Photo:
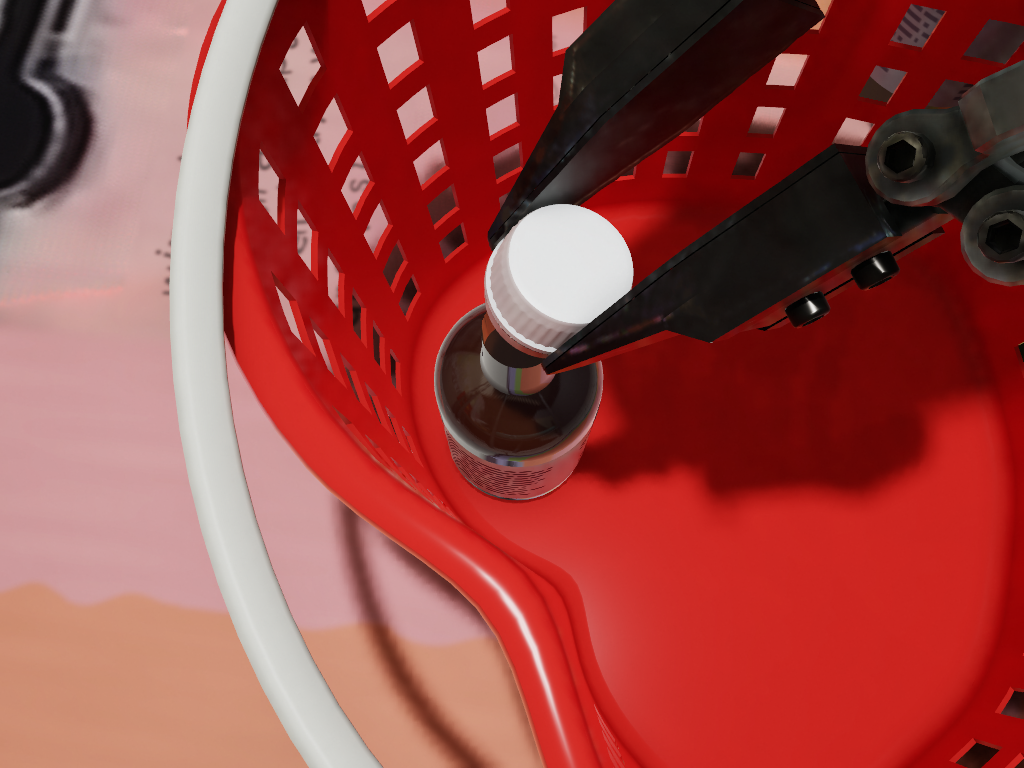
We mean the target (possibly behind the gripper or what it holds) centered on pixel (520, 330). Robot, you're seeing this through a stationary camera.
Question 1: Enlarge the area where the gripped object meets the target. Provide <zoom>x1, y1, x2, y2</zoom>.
<zoom>430, 190, 650, 410</zoom>
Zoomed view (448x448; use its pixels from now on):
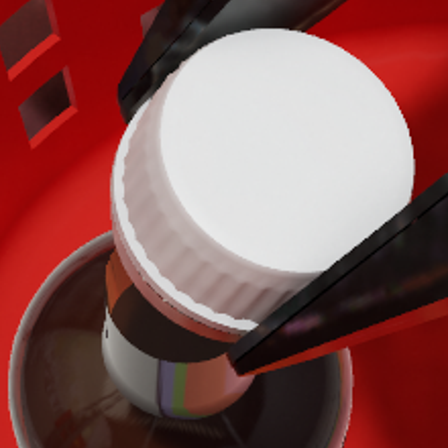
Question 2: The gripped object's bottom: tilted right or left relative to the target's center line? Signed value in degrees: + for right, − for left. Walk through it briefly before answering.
Bottom at (233, 225)
10 mm back along its center line: (269, 175)
If it were straight, that would be at (239, 176)
The difference has a component of 30.1 px right
At about 12.86 px/mm, that's 30.1 / 12.86 = 2.3 mm
Its back end leans asin(2.3 / 10) = 13° that way, so its bottom points left
Answer: -13
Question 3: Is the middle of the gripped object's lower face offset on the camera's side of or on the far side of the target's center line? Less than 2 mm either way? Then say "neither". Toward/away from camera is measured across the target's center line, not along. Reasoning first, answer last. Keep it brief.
Bottom at (233, 225), target at (184, 285)
Gap along the axis ≈ 11.7 mm
Pushed straight on, it lands at (228, 274)
Its miss has a component of 14.5 px away from the camera
Scale that way ≈ 10.57 px/mm
Offset = 14.5 / 10.57 = 1.4 mm
Answer: neither
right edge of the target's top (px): (266, 292)
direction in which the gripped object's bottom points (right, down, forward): [-0.24, 0.30, 0.92]
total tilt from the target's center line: 14°
